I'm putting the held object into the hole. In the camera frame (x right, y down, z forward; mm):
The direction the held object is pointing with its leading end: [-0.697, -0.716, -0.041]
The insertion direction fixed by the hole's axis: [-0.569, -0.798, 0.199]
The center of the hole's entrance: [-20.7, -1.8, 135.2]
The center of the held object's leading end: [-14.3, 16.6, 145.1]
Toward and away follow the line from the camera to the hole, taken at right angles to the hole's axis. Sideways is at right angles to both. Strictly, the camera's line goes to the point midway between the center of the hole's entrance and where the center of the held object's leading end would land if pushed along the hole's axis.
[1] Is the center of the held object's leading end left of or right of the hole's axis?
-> left
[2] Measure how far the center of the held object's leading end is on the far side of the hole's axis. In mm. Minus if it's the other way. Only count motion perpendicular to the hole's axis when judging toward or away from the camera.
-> 14.1
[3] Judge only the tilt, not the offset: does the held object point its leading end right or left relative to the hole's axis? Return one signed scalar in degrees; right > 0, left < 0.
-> -11
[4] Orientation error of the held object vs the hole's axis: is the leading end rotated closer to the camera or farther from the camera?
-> closer
